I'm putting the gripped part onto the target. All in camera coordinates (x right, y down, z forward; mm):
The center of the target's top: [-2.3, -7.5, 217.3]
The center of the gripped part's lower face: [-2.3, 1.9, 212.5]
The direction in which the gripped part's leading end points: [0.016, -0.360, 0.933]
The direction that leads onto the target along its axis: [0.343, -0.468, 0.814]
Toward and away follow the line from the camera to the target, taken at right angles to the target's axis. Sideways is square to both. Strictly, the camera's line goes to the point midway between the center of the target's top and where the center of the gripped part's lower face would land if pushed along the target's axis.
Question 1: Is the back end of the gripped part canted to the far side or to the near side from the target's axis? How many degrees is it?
18 degrees to the near side

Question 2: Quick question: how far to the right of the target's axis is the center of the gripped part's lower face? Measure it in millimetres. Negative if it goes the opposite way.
+5.6

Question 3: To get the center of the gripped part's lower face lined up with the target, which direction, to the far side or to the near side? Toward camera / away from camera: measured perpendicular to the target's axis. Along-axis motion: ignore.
Near side

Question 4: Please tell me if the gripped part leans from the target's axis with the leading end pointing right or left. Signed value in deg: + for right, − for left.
-11
